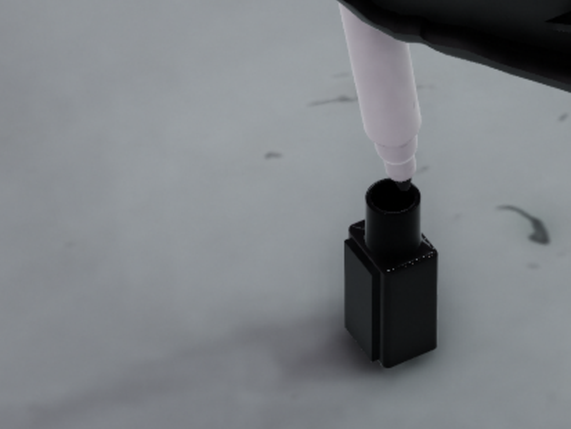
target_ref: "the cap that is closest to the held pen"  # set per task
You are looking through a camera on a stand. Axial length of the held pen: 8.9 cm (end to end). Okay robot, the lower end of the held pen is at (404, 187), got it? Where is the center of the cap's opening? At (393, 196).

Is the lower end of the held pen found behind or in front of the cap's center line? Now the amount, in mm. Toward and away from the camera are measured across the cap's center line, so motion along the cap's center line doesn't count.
in front, 1.4 mm
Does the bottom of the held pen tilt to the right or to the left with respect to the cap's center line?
right
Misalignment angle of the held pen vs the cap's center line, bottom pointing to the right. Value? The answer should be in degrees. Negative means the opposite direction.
6
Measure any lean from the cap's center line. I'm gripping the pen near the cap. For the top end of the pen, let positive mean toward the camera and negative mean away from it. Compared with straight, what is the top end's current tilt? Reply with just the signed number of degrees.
13
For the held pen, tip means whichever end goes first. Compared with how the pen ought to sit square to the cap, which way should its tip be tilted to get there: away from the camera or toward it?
Toward it
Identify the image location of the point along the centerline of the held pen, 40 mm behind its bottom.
(377, 40)
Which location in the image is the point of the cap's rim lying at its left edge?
(370, 196)
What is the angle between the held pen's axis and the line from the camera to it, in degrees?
34°
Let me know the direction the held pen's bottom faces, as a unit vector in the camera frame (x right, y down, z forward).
[0.14, 0.50, 0.86]
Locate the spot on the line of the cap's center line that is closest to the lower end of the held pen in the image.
(393, 181)
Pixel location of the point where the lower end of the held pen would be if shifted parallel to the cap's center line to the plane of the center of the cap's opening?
(404, 202)
